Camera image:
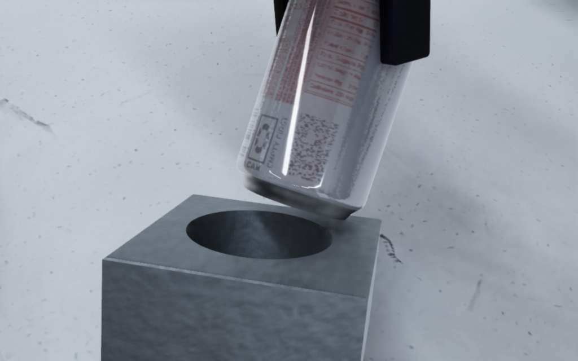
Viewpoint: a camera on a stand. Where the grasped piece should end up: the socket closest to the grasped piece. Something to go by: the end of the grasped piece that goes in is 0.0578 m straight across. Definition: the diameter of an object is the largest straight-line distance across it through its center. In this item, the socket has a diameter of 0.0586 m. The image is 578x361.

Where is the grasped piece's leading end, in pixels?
(294, 203)

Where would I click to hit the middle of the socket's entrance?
(259, 232)

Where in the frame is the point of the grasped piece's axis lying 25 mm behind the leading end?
(312, 147)

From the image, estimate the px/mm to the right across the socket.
2.5

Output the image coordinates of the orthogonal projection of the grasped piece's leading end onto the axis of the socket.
(261, 214)

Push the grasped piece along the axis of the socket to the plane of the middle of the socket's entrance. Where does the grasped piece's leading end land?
(292, 219)

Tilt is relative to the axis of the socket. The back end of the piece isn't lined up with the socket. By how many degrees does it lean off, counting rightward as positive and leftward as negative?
+13°

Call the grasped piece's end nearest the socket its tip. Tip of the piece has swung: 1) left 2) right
1

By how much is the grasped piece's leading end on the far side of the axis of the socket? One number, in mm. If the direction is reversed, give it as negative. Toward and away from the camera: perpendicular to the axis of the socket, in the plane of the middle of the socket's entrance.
+20

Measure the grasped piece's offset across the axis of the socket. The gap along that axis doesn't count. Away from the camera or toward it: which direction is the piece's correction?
Toward the camera.

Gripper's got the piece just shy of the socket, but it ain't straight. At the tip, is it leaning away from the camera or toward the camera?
Toward
